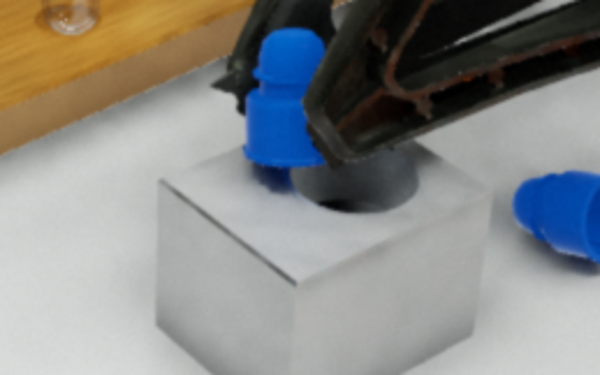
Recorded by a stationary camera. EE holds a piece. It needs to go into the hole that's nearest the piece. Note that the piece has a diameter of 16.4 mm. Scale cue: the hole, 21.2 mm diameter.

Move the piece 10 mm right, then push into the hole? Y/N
No. Tilt the piece's top 5° right and 16° closer to the camera, pivoting on its leading end. Then make that move, and slide it straight in.
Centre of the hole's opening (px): [354, 176]
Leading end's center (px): [293, 152]
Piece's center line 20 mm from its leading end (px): [292, 33]
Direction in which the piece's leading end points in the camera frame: [0.02, 0.97, 0.24]
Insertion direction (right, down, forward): [-0.04, 0.86, 0.51]
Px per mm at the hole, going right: 6.1
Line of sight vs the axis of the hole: 56°
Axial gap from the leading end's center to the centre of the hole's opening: 4 mm
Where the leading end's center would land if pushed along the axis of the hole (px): [292, 173]
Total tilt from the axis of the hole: 17°
